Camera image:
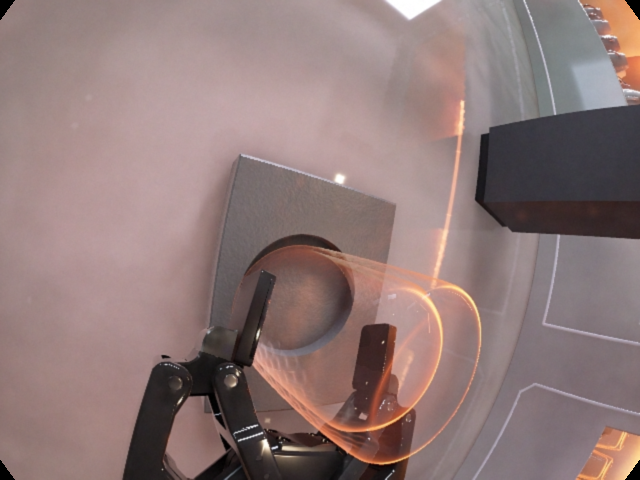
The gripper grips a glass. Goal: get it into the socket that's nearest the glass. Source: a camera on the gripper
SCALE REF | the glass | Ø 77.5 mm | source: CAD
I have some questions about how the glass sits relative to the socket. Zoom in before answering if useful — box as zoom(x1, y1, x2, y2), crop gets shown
zoom(140, 70, 530, 460)
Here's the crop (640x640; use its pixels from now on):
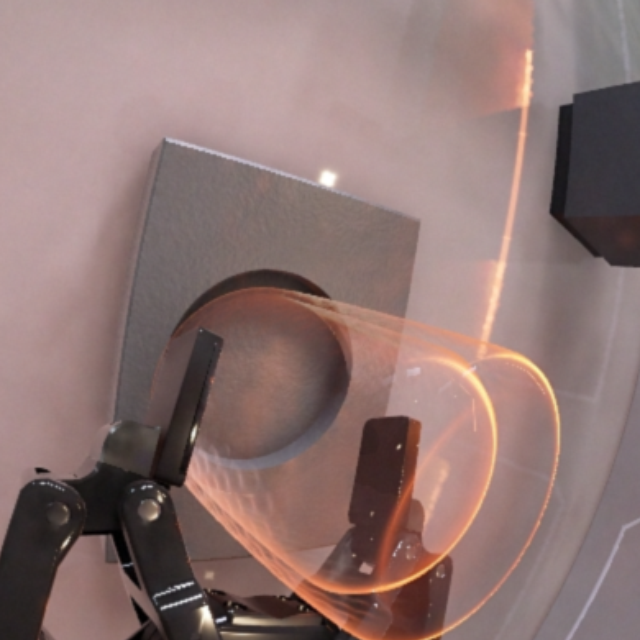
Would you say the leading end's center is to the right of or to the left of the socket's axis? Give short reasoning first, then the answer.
Leading end at (260, 398), socket at (266, 374)
Gap along the axis ≈ 13.2 mm
Pushed straight in, it lands at (246, 388)
Its miss has a component of 20.2 px to the left
Scale that way ≈ 2.46 px/mm
Offset = 20.2 / 2.46 = 8.2 mm
So: left
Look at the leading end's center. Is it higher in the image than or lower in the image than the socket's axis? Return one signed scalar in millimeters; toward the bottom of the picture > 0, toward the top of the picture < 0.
4.3
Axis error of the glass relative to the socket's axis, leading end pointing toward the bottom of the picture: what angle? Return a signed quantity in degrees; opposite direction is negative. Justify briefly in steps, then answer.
Leading end at (260, 398)
50 mm back along its center line: (344, 447)
If it were straight, that would be at (342, 455)
The difference has a component of 7.3 px toward the top of the picture
At about 3.5 px/mm, that's 7.3 / 3.5 = 2.1 mm
Its back end leans asin(2.1 / 50) = 2° that way, so its leading end points toward the bottom of the picture
So: 2
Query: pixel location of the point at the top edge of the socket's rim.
(265, 269)
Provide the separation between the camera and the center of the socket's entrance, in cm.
16.7 cm
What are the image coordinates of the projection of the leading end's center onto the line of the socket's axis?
(281, 384)
